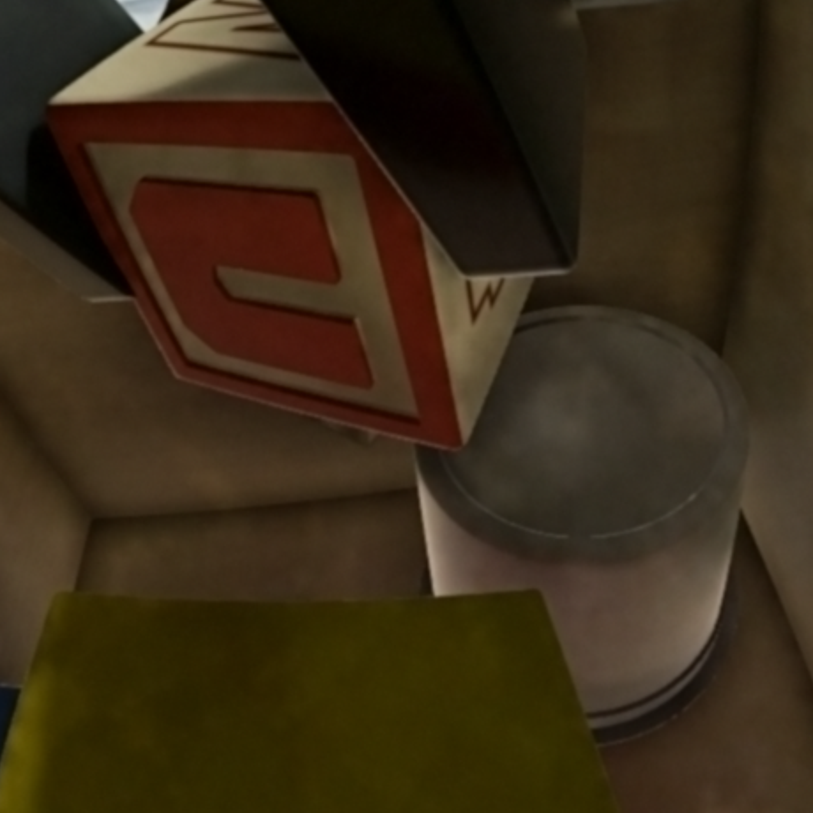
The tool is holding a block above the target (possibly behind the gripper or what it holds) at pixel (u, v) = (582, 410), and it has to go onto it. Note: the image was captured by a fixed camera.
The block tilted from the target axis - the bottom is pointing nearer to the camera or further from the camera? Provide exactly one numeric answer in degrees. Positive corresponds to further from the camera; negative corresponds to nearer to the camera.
4

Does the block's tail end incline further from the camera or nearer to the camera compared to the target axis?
nearer

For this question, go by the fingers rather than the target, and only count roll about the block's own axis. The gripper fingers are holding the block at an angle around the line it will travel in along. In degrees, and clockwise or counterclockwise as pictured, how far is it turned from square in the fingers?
5 degrees, clockwise

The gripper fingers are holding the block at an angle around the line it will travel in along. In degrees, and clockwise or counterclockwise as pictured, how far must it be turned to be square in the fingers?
5 degrees, counterclockwise

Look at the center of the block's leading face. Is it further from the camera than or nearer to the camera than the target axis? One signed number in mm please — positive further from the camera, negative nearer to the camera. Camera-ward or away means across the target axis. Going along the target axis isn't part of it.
4

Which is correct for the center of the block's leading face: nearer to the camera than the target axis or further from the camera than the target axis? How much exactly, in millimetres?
further, 4 mm

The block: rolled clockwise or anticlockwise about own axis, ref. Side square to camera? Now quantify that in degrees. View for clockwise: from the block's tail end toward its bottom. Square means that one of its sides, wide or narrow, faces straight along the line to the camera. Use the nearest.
clockwise, 35°

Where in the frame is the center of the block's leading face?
x=372, y=300

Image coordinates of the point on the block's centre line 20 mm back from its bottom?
x=324, y=121

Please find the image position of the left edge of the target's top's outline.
x=410, y=434

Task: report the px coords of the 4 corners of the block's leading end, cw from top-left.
x=315, y=199, x=557, y=225, x=464, y=458, x=172, y=382

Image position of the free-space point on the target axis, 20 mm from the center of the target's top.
x=580, y=261

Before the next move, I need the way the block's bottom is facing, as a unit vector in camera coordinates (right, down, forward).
[0.13, 0.75, 0.65]

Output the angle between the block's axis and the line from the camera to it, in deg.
49°

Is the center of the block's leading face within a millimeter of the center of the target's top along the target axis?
no

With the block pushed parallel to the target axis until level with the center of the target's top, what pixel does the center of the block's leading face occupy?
x=400, y=407

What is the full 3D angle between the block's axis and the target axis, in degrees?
4°
